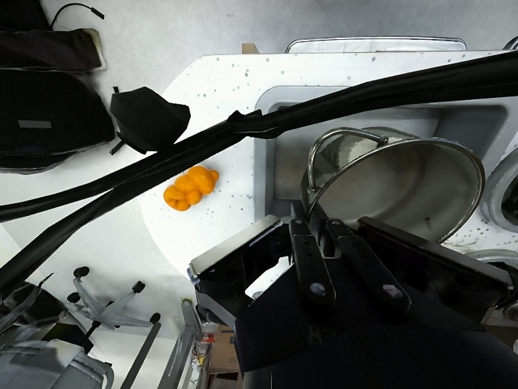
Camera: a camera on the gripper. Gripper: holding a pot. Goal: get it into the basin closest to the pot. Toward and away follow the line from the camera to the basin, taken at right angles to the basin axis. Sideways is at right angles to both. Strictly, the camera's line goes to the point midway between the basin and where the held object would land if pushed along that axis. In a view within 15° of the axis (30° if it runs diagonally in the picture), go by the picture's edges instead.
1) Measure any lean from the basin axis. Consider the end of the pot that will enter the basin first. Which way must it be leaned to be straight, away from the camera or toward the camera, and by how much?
Away from the camera, 7.5°
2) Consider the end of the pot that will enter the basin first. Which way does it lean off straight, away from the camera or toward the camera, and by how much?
Toward the camera, 7.5°
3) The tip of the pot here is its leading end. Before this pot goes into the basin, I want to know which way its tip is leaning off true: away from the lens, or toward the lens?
Toward the lens
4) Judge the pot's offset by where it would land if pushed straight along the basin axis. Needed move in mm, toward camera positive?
-17.7 mm
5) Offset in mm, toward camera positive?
17.7 mm
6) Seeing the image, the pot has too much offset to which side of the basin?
The left
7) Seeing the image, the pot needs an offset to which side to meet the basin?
The right
